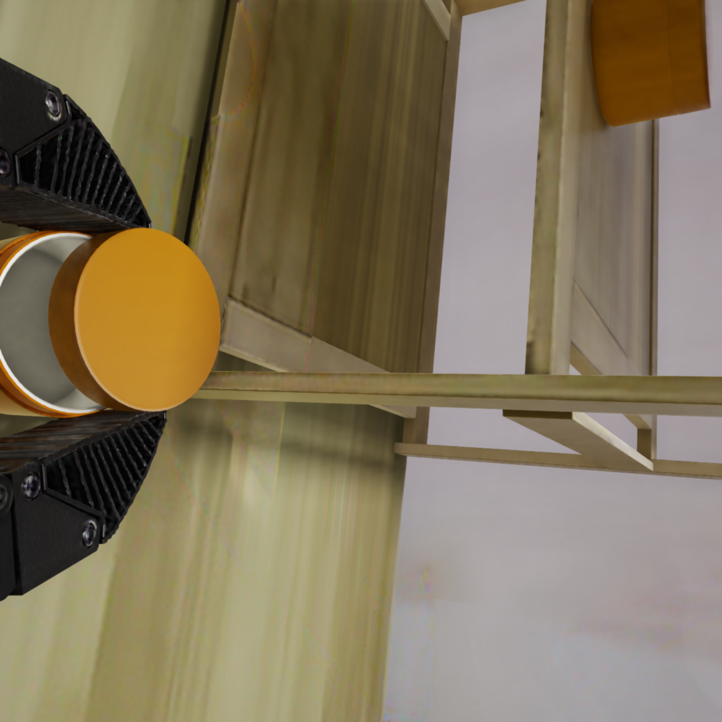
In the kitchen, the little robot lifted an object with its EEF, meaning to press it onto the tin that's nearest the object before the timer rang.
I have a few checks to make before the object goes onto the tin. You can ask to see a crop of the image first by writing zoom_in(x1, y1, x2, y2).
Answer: zoom_in(0, 160, 310, 470)
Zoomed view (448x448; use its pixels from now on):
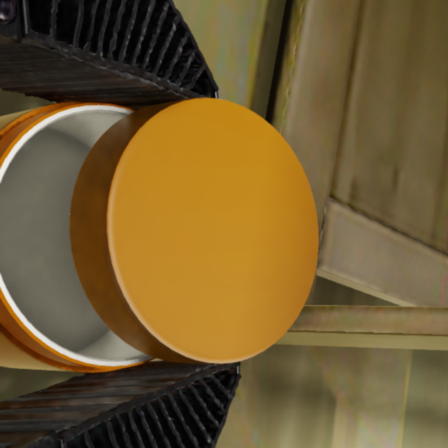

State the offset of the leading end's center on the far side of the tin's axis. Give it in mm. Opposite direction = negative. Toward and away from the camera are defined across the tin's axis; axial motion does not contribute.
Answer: 14.8
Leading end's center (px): (189, 233)
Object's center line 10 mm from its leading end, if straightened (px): (223, 231)
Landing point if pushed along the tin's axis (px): (184, 234)
